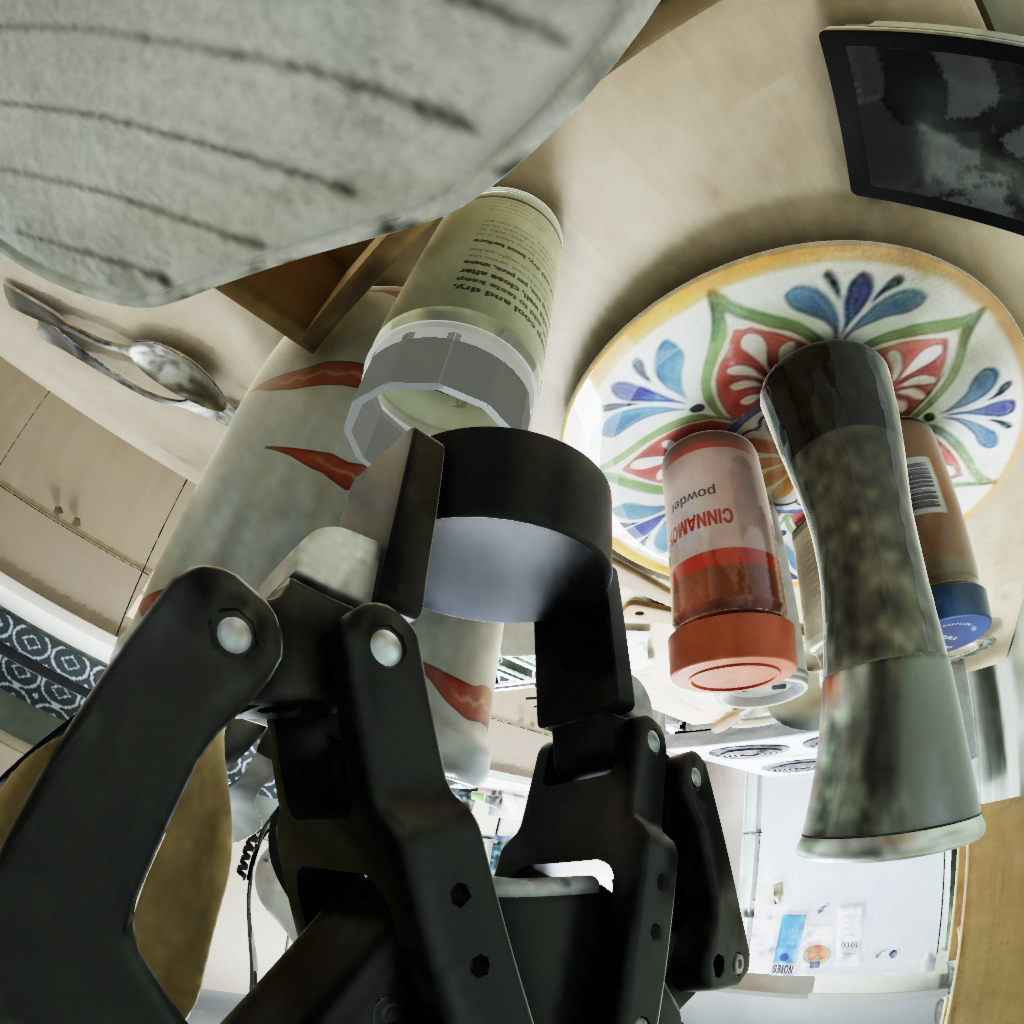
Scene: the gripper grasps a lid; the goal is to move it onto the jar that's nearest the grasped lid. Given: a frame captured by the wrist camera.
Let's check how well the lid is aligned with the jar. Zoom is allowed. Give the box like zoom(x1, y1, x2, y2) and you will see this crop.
zoom(250, 250, 850, 850)
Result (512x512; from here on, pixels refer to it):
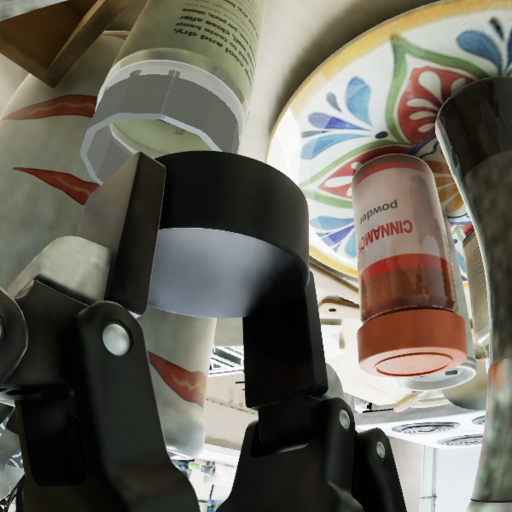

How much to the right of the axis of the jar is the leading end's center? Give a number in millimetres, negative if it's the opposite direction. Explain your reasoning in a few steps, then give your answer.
Leading end at (211, 213), jar at (154, 170)
Gap along the axis ≈ 11.4 mm
Pushed straight on, it lands at (218, 180)
Its miss has a component of 63.8 px right
Scale that way ≈ 3.61 px/mm
Offset = 63.8 / 3.61 = 17.7 mm
Final answer: 17.7

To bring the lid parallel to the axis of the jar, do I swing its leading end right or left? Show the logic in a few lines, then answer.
Leading end at (211, 213)
20 mm back along its center line: (204, 282)
If it were straight, that would be at (198, 282)
The difference has a component of 6.0 px right
At about 4.19 px/mm, that's 6.0 / 4.19 = 1.4 mm
Its tail end leans asin(1.4 / 20) = 4° that way, so its leading end points left
Final answer: Right
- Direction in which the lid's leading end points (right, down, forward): [0.07, -0.83, 0.56]
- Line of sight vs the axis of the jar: 52°
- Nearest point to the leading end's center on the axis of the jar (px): (144, 203)
